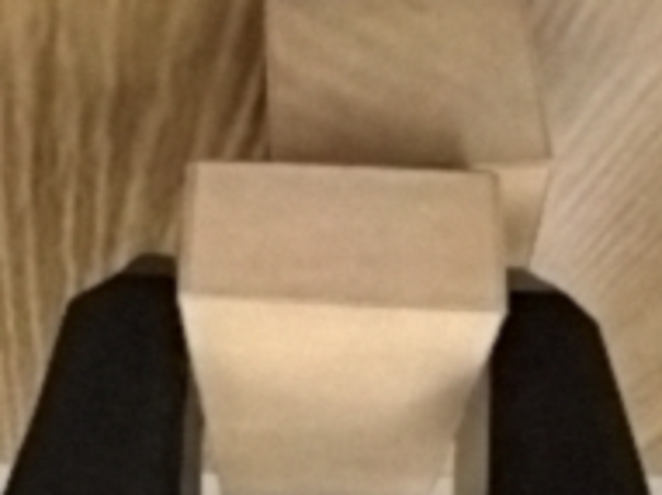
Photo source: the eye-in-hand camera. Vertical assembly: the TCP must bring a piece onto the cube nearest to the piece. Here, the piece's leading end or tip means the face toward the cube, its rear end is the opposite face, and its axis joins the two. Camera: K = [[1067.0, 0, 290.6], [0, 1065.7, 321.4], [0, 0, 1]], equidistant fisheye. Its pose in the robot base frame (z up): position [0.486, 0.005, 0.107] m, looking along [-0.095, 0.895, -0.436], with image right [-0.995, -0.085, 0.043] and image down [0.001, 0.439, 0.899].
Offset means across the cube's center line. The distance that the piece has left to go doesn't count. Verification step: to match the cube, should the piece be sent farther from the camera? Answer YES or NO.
NO
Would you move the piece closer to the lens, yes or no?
Yes
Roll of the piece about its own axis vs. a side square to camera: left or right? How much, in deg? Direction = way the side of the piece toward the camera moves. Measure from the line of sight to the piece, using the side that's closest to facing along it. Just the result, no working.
right, 2.0 deg
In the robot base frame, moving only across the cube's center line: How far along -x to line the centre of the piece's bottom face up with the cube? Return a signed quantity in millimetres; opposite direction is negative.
8
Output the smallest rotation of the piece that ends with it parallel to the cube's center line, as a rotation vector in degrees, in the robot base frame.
[1, -4, 0]
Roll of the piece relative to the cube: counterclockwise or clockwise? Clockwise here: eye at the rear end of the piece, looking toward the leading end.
clockwise
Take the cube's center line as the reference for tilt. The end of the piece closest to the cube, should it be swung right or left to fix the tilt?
It should be swung left.
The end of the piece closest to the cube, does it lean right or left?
It leans right.
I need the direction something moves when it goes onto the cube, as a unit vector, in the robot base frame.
[0.00, 0.00, -1.00]
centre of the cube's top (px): [412, 245]
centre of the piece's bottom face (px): [332, 309]
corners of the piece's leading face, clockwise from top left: [186, 156], [503, 166], [425, 408], [222, 403]
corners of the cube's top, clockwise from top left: [268, 180], [559, 160], [525, 298], [291, 315]
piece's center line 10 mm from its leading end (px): [332, 391]
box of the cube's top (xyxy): [268, 160, 559, 315]
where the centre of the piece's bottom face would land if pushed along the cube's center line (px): [330, 273]
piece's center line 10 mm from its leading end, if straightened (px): [338, 390]
